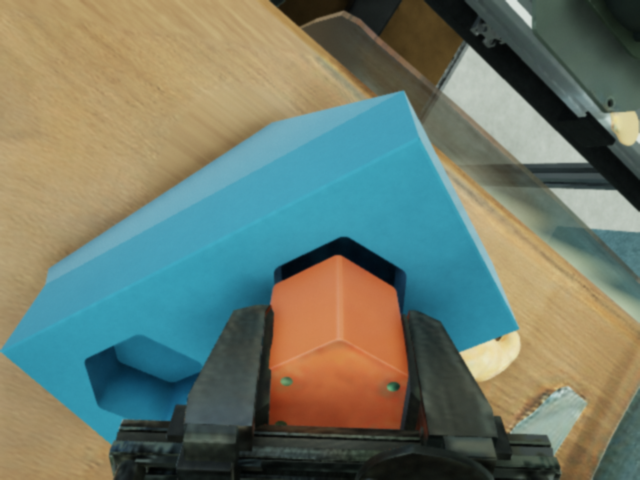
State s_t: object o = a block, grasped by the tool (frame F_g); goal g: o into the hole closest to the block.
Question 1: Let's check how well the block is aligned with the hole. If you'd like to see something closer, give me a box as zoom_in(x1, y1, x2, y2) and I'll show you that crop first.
zoom_in(200, 200, 460, 460)
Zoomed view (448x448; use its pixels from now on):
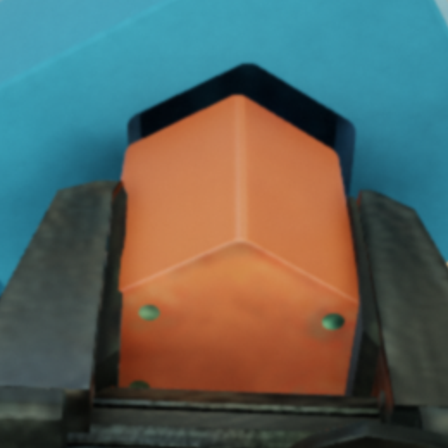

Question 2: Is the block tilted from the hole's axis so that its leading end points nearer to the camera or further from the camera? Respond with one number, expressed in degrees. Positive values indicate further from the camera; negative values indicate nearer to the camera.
3

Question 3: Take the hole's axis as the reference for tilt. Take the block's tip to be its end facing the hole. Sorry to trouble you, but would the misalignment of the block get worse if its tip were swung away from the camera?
Yes

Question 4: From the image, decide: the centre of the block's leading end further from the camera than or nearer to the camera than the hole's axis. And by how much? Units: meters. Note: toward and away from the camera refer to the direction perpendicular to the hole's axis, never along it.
0.0042 m further

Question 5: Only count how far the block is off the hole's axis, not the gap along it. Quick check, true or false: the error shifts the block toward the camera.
False

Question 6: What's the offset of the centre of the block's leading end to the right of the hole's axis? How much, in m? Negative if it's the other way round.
-0.0019
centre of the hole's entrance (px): [242, 172]
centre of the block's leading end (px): [232, 197]
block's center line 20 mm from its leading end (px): [233, 270]
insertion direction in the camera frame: [0.01, -0.54, 0.84]
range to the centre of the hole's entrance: 18.3 cm
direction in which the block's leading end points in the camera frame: [0.02, -0.50, 0.87]
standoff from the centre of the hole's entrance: 0.0020 m
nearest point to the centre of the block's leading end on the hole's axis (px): [242, 179]
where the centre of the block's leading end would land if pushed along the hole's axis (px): [232, 190]
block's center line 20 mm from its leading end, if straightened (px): [233, 275]
